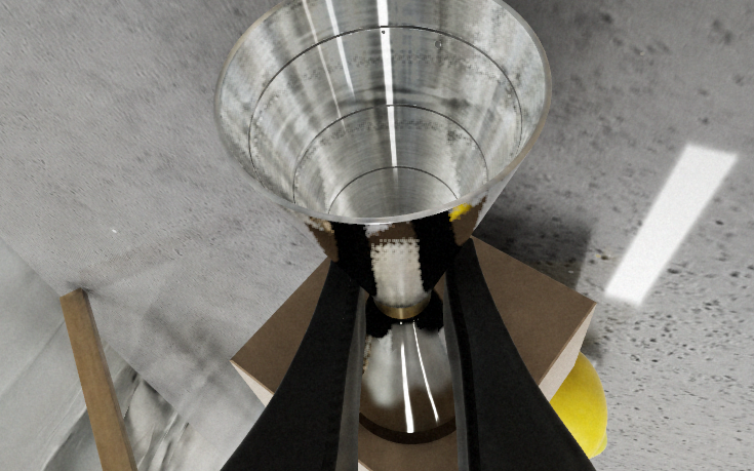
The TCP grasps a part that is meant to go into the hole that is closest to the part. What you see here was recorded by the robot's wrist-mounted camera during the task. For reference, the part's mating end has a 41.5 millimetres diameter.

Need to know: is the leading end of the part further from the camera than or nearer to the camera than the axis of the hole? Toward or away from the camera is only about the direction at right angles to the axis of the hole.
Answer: further

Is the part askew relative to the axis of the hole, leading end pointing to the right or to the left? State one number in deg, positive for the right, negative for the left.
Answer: -2

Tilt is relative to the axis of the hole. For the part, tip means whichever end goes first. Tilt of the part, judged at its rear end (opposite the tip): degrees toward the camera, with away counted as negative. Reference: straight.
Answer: 4°

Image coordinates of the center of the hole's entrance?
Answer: (412, 374)

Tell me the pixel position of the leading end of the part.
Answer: (409, 364)

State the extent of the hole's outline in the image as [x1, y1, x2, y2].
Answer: [342, 313, 483, 444]

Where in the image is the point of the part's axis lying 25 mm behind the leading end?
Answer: (406, 332)

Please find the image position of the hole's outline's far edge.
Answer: (400, 314)

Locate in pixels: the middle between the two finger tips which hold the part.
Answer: (402, 260)

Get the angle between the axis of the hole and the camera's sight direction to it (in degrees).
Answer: 24

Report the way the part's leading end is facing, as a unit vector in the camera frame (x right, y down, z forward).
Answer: [0.09, 0.45, 0.89]

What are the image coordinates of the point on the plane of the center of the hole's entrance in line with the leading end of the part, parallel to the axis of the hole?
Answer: (410, 368)
